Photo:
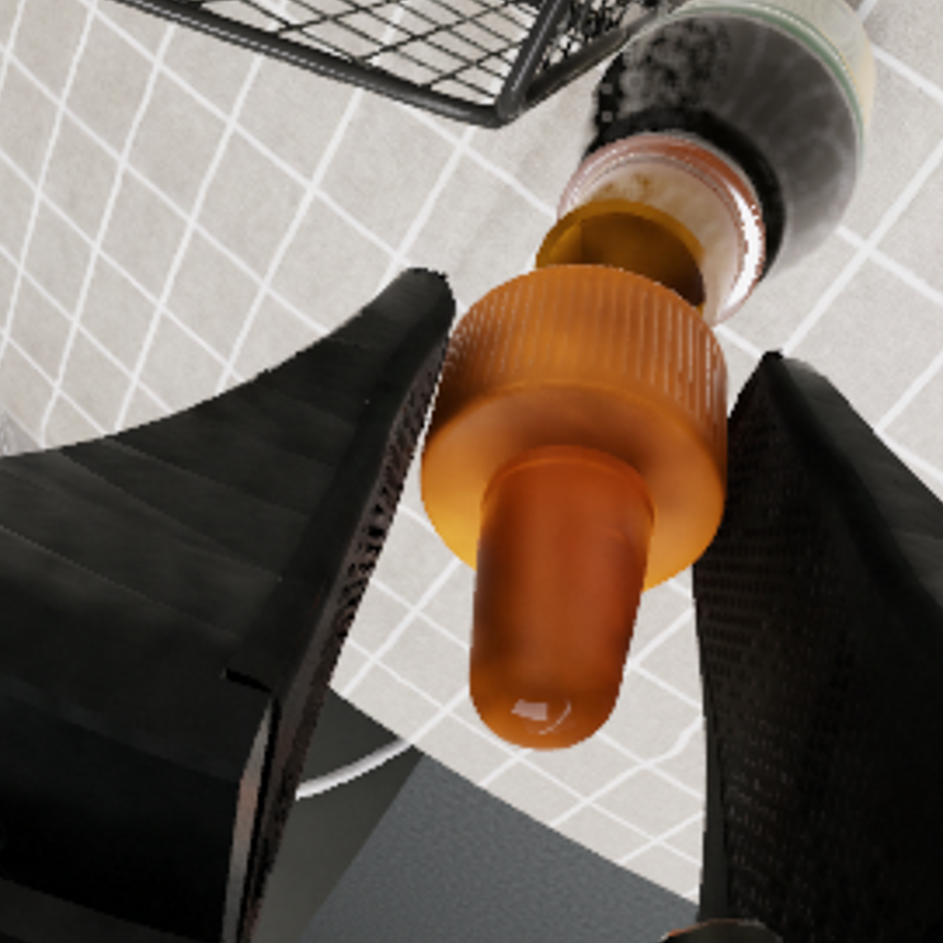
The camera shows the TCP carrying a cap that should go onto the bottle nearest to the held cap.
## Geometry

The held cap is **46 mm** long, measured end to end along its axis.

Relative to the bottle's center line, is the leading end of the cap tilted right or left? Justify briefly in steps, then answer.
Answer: Leading end at [585, 386]
30 mm back along its center line: [556, 584]
If it were straight, that would be at [474, 547]
The difference has a component of 79.2 px right
At about 11.19 px/mm, that's 79.2 / 11.19 = 7.1 mm
Its tail end leans asin(7.1 / 30) = 14° that way, so its leading end points left
Answer: left
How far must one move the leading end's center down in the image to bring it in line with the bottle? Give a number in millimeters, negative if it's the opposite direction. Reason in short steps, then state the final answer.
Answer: Leading end at [585, 386], bottle at [623, 290]
Gap along the axis ≈ 20.8 mm
Pushed straight on, it lands at [635, 309]
Its miss has a component of 16.6 px down in the image
Scale that way ≈ 6.94 px/mm
Offset = 16.6 / 6.94 = 2.4 mm
Answer: -2.4
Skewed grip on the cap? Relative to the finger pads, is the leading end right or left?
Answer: right
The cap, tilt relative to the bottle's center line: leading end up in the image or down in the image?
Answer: up
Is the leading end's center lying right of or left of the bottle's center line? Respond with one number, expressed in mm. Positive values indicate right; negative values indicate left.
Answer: 1.7
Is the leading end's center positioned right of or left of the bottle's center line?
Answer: right
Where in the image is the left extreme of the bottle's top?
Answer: [531, 277]
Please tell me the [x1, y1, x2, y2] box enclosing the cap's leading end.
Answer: [444, 262, 727, 490]
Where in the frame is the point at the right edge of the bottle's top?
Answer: [719, 304]
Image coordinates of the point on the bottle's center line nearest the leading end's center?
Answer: [571, 364]
